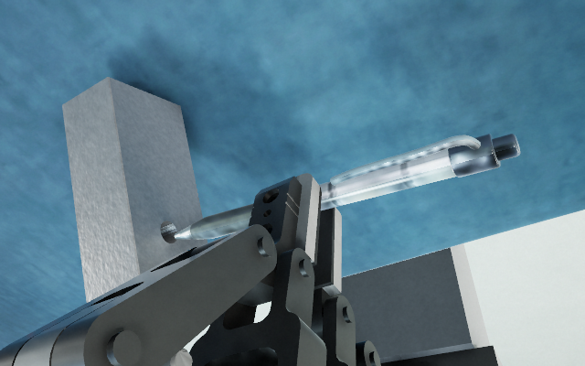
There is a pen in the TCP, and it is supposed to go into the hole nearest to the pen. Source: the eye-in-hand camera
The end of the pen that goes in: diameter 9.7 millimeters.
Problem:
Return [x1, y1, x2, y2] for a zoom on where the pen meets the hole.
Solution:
[140, 170, 250, 280]
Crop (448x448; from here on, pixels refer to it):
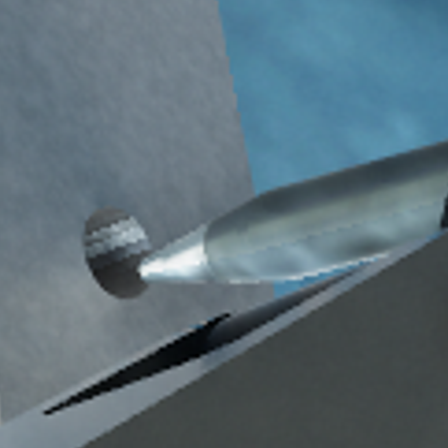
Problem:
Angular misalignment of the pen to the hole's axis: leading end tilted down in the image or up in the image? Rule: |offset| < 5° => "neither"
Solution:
neither
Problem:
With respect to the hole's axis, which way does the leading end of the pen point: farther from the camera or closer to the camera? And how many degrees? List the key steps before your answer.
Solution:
Leading end at (149, 270)
30 mm back along its center line: (348, 216)
If it were straight, that would be at (364, 188)
The difference has a component of 21.4 px closer to the camera
At about 5.31 px/mm, that's 21.4 / 5.31 = 4.0 mm
Its tail end leans asin(4.0 / 30) = 8° that way, so its leading end points farther from the camera
=> 8° farther
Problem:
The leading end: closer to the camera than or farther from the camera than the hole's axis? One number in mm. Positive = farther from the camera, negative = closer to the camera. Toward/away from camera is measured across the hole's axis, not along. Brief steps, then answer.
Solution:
Leading end at (149, 270), hole at (118, 253)
Gap along the axis ≈ 1.3 mm
Pushed straight in, it lands at (140, 274)
Its miss has a component of 12.9 px farther from the camera
Scale that way ≈ 6.03 px/mm
Offset = 12.9 / 6.03 = 2.1 mm
=> 2.1
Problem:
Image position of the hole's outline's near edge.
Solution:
(87, 264)
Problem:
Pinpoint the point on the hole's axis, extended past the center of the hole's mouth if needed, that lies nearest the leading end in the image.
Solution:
(127, 249)
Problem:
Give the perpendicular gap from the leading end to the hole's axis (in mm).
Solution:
3.7
